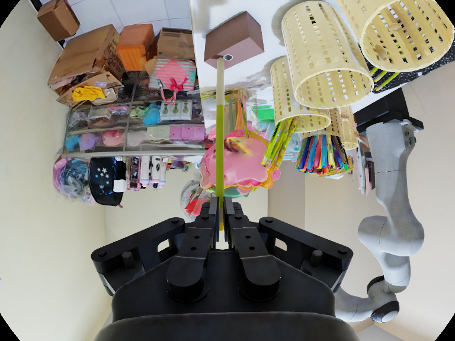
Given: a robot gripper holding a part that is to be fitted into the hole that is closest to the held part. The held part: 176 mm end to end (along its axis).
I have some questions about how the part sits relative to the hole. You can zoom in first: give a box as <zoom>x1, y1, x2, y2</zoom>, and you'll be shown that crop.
<zoom>160, 10, 260, 110</zoom>
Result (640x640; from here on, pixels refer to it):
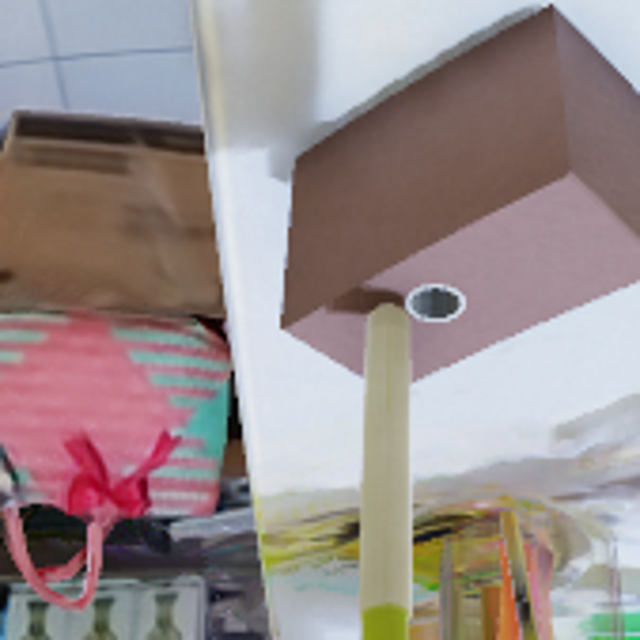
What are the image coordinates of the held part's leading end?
(388, 313)
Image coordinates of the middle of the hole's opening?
(435, 303)
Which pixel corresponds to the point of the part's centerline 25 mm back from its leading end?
(387, 419)
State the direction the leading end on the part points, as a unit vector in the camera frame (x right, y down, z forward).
[-0.01, -0.99, 0.17]
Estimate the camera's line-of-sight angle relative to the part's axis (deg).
46
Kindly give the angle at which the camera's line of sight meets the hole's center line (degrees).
50
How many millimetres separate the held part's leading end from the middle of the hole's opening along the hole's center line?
2.8 mm
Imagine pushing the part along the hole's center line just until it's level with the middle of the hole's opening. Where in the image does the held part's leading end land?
(388, 301)
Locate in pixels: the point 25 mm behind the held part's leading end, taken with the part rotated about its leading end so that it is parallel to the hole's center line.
(386, 426)
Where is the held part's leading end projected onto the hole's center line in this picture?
(435, 315)
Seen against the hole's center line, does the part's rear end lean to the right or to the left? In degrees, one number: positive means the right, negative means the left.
0
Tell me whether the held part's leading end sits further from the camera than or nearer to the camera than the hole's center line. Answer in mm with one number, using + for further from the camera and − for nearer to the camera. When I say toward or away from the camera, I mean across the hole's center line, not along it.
-0.4
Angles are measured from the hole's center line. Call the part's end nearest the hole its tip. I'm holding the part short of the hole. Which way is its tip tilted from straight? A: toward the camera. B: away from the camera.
B
